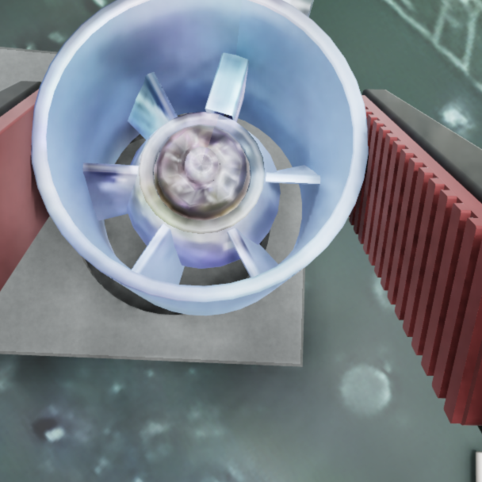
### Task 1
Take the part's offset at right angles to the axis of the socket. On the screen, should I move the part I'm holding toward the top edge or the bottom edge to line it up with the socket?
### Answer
top

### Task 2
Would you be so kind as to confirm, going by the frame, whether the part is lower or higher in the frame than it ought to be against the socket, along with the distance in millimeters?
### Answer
Lower, 3.4 mm

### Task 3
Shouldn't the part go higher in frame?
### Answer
Yes

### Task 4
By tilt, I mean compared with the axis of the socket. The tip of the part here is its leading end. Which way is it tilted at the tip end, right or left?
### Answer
right

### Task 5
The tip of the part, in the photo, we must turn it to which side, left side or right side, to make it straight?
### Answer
left

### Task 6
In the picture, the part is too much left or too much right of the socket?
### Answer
Too much right
